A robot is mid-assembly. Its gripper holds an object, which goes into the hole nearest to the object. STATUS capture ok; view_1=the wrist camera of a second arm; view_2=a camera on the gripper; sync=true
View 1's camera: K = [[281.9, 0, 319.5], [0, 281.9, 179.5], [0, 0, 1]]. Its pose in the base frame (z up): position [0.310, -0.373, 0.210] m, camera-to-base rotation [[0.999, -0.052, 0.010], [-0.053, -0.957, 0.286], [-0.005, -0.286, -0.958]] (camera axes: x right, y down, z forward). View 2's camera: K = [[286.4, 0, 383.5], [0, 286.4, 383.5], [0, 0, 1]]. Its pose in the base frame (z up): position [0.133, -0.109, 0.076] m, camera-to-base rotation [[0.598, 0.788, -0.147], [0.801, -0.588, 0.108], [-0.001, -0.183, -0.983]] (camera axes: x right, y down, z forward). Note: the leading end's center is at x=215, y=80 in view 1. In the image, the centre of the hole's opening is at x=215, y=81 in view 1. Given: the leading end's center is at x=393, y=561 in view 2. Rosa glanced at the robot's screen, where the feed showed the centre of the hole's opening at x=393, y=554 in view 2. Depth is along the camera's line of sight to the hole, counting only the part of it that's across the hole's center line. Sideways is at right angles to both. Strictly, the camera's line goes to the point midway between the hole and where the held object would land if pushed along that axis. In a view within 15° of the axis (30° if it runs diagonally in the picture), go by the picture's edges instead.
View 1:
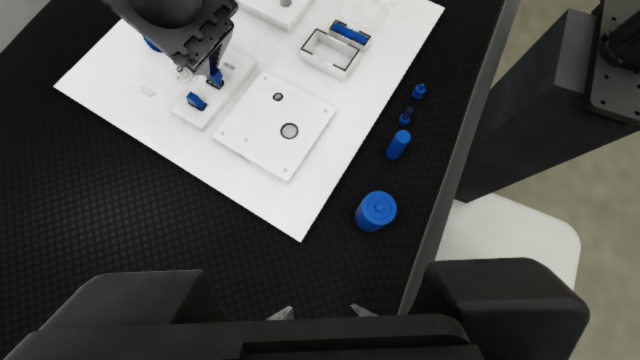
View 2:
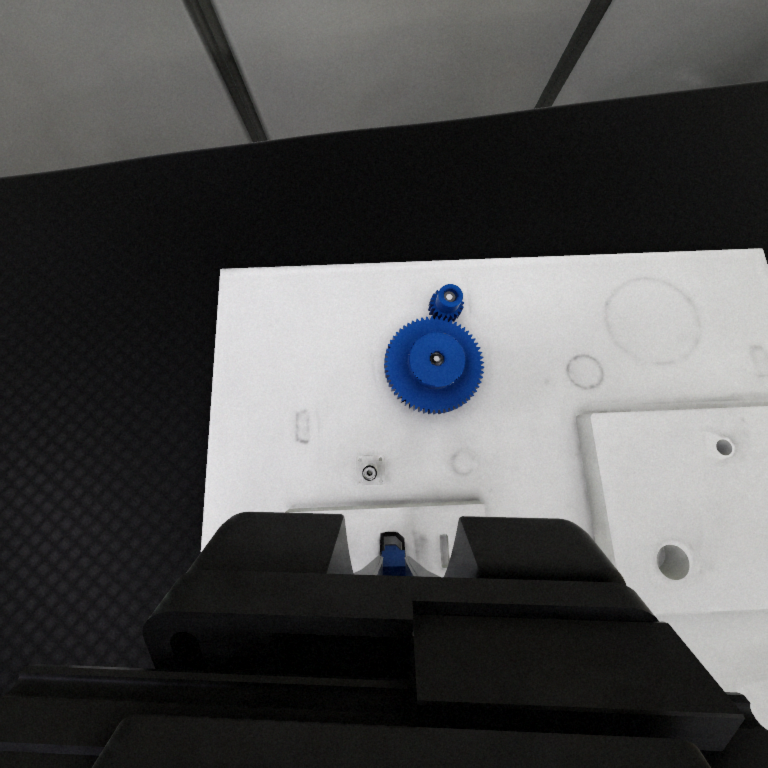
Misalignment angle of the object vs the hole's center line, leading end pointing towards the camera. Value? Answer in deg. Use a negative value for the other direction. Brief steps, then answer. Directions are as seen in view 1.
If it were straight, the object would be seen about 40° from end-on
It's seen about 35° from end-on
Its rear end leans 40 - 35 = 5° nearer to the camera, so its leading end points further from the camera
=> -5

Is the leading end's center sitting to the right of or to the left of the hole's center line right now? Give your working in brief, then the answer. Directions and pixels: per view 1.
Leading end at x=215, y=80, hole at x=215, y=81
Gap along the axis ≈ 4.2 mm
Pushed straight in, it lands at x=216, y=82
Its miss has a component of 0.7 px to the right
Scale that way ≈ 0.79 px/mm
Offset = 0.7 / 0.79 = 0.9 mm
=> right

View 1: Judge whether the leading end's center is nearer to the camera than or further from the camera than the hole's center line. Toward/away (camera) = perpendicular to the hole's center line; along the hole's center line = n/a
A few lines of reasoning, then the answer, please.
View 1: leading end at x=215, y=80, hole at x=215, y=81
View 2: leading end at x=393, y=561, hole at x=393, y=554
Let g be the gap along the axis, d the offset away from view 1's camera, and s the offset to the right in view 1
s ≈ 0.9 mm
In view 1 it looks 1.4 mm out along the axis: 0.65 g + 0.76 d = 1.4
In view 2 it looks 3.3 mm out along the axis: 0.35 g - 0.82 d + 0.46 s = 3.3
Solving: g = 4.2 mm, d = -1.7 mm
=> nearer
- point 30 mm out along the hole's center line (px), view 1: x=206, y=66
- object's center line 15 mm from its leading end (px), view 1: x=212, y=73
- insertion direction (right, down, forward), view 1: [0.01, 0.29, 0.96]
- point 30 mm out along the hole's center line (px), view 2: x=395, y=580
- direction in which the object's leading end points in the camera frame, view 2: [0.03, 0.08, 1.00]
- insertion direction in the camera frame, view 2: [0.00, 0.18, 0.98]
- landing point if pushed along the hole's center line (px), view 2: x=393, y=557
